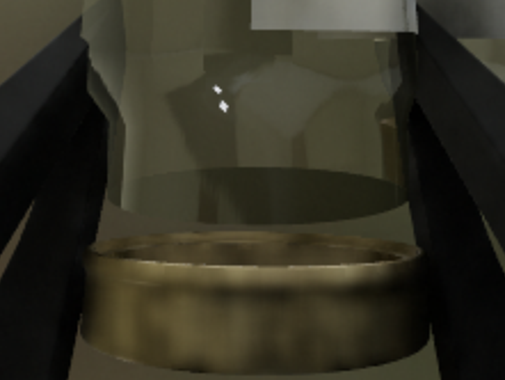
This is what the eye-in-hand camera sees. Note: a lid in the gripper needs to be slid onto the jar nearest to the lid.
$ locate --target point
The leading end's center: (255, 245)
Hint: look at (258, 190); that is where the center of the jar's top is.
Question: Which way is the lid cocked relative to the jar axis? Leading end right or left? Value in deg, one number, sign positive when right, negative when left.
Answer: 0.3
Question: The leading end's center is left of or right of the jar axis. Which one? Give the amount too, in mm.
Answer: 0 mm
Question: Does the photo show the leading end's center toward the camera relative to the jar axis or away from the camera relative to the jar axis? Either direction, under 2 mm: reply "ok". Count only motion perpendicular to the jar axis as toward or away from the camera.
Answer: away
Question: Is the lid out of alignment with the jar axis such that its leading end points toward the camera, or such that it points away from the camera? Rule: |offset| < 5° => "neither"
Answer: away
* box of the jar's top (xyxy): [106, 167, 409, 226]
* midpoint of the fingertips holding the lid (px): (257, 26)
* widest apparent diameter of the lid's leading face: 345 px
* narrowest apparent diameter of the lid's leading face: 36 px
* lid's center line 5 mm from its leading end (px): (255, 289)
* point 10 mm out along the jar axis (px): (257, 277)
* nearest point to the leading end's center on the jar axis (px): (257, 257)
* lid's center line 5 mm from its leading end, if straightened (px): (255, 287)
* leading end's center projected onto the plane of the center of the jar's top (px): (255, 182)
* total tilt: 8.0°
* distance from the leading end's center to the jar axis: 6 mm
